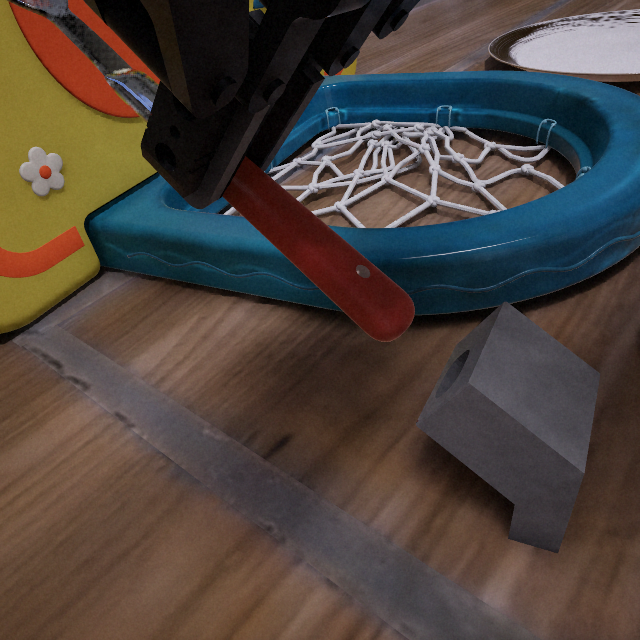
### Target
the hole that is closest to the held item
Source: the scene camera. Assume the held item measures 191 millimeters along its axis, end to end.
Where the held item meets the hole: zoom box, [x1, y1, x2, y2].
[140, 200, 490, 550]
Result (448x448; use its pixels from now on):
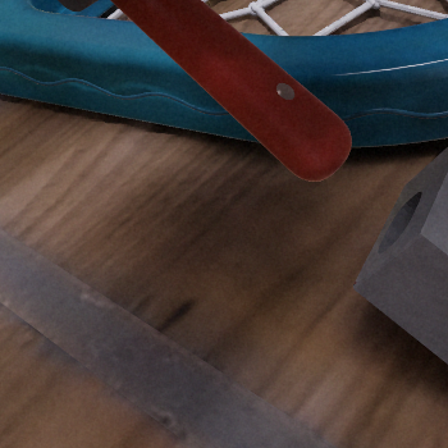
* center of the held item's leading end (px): [340, 166]
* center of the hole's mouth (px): [400, 222]
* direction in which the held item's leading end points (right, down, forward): [0.74, 0.68, -0.02]
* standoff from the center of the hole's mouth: 18 mm
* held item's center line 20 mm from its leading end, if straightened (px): [264, 106]
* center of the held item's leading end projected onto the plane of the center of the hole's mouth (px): [408, 219]

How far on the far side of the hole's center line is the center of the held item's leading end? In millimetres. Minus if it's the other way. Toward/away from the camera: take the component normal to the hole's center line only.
-5

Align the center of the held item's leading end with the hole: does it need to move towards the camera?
no

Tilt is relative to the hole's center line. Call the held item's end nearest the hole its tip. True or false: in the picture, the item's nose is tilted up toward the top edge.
False

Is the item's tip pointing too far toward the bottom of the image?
Yes

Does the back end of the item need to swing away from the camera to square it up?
Yes

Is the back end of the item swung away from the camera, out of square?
No
